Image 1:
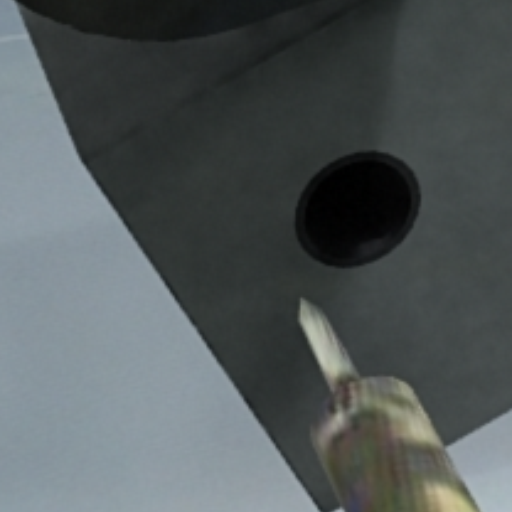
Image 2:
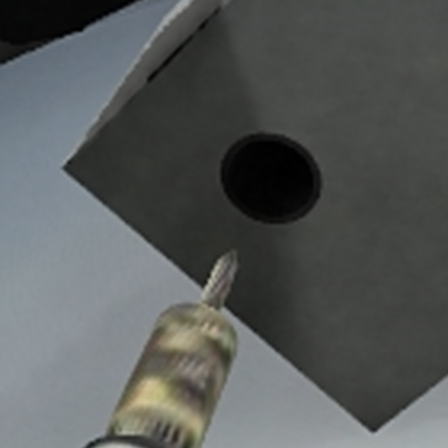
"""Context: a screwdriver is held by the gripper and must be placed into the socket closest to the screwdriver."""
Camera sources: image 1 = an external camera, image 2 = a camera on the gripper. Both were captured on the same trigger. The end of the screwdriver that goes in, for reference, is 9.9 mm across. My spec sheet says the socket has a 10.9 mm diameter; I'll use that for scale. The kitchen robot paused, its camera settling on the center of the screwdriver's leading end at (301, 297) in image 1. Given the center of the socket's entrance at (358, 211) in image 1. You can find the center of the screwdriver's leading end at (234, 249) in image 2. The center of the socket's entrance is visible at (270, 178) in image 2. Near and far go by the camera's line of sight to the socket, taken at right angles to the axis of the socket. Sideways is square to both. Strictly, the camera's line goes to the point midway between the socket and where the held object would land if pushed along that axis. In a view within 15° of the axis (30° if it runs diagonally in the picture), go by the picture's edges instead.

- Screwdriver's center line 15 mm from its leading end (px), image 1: (350, 393)
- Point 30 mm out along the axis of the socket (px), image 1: (479, 397)
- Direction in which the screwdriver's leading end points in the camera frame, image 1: [-0.33, -0.63, 0.70]
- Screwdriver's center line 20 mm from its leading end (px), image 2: (193, 344)
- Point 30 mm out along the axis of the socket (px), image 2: (213, 312)
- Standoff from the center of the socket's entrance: 3.9 mm
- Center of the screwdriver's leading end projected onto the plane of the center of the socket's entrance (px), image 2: (241, 233)
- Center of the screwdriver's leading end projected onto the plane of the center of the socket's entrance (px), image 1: (289, 275)
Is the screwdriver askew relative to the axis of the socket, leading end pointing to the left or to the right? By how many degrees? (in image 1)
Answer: 1.2° right
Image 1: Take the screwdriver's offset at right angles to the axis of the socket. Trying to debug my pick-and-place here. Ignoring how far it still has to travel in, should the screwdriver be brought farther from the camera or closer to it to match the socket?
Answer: Closer
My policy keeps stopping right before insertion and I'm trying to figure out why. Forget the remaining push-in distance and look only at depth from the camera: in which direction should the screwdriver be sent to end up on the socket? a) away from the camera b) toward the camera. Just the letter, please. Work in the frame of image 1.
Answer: b
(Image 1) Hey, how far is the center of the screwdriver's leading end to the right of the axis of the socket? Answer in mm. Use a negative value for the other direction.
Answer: -9.0
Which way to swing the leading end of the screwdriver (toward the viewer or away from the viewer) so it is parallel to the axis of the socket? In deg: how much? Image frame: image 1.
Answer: 0.7° away
